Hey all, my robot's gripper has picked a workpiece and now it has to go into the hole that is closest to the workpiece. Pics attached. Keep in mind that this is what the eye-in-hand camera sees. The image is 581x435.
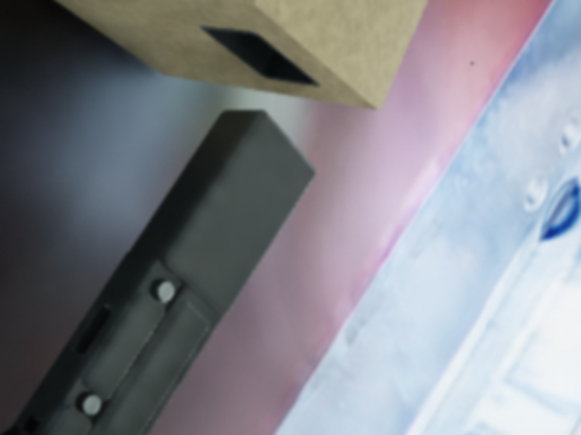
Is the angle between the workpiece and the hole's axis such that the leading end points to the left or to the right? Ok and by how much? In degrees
Right, 10°

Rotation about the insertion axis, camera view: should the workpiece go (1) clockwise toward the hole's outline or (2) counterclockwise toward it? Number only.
1

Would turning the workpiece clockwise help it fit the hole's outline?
Yes.

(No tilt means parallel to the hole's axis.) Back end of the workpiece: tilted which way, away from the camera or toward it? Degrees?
Toward the camera, 12°

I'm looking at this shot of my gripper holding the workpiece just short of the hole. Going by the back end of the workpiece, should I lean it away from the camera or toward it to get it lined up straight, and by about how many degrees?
Away from the camera, 12°

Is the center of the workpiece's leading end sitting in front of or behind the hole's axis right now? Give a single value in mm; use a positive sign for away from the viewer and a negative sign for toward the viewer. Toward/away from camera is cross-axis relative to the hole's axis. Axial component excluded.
4.9

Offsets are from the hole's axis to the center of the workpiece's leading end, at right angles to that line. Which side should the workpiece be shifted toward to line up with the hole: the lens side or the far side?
the lens side

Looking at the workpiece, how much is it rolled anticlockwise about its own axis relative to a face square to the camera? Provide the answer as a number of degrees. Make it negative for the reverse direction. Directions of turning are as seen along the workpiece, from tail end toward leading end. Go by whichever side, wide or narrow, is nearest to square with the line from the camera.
-34

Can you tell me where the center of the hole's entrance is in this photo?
(260, 56)

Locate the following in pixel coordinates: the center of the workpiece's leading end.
(272, 139)

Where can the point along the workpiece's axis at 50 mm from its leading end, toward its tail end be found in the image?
(123, 366)

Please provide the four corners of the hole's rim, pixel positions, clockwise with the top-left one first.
(203, 28), (256, 34), (316, 84), (264, 76)

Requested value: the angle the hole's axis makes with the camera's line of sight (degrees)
75°

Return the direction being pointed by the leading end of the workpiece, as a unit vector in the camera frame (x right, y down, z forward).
[0.54, -0.83, 0.14]

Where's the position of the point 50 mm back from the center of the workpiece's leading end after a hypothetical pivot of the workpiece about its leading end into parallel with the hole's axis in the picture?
(164, 391)

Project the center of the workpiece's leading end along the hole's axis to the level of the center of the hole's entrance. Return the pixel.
(297, 80)
